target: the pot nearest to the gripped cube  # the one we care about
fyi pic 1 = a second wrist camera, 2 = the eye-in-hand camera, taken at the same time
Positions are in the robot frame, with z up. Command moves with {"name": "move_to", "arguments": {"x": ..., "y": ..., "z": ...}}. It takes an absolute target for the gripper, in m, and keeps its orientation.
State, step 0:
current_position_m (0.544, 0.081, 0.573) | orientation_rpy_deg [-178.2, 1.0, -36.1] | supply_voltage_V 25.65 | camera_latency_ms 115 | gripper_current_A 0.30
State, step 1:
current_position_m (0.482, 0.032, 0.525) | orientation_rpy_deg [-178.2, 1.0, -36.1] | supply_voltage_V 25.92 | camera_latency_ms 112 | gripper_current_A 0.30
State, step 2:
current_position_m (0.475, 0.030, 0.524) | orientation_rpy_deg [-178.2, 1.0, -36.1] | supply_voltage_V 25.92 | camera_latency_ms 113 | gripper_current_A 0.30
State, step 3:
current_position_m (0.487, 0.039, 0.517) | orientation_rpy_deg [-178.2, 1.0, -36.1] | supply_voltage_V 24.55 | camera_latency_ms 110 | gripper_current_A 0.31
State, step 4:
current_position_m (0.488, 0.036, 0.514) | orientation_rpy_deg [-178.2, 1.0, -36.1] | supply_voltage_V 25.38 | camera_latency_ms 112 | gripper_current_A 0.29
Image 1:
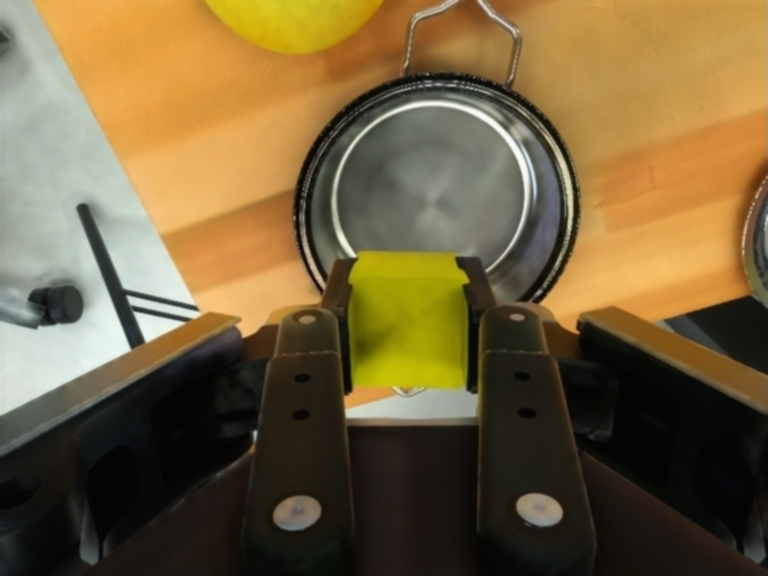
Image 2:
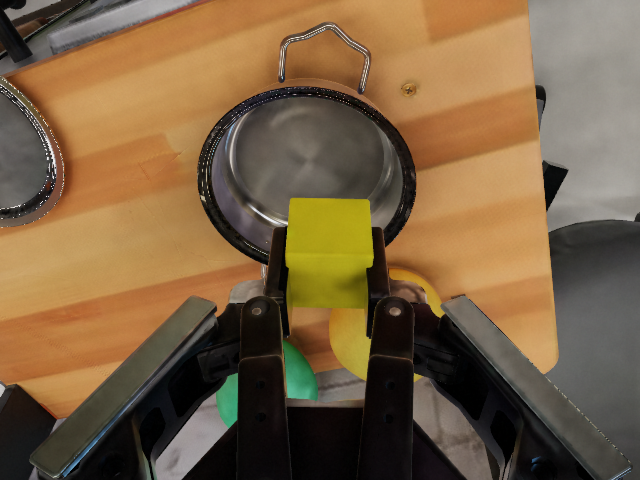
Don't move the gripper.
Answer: {"name": "move_to", "arguments": {"x": 0.488, "y": 0.036, "z": 0.514}}
